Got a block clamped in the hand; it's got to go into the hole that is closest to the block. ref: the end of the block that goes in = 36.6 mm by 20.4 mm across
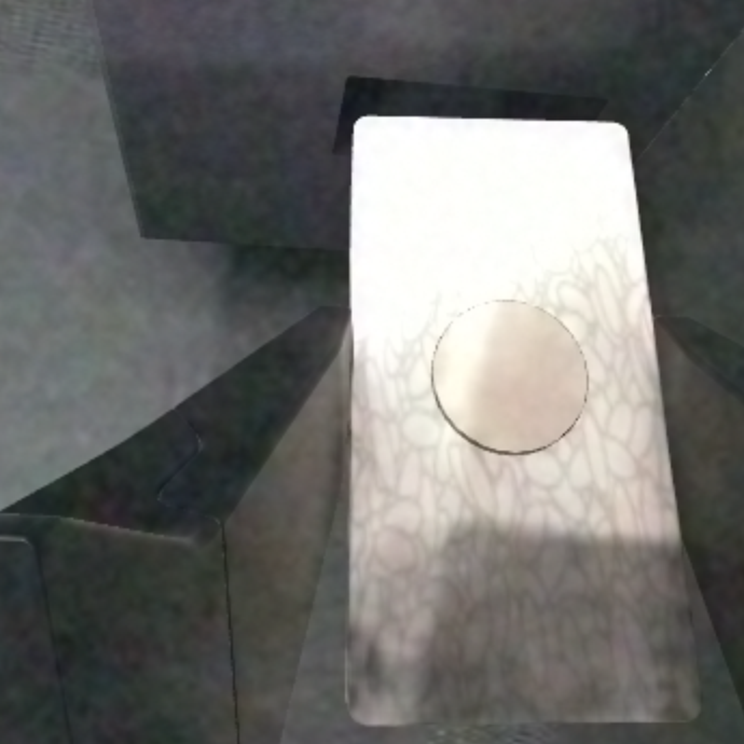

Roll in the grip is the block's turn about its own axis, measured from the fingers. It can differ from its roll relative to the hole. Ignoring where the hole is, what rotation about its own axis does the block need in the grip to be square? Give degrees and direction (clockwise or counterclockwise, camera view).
4° counterclockwise

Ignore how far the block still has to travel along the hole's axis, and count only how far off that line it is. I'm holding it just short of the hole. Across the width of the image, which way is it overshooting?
To the right.

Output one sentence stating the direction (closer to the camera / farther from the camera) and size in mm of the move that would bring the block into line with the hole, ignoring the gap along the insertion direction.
Move it 3.7 mm farther from the camera.

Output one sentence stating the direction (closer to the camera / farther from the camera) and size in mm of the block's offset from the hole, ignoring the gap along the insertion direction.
The block is 3.7 mm closer to the camera.

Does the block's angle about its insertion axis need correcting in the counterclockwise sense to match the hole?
No.

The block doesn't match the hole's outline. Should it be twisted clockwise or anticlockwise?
clockwise
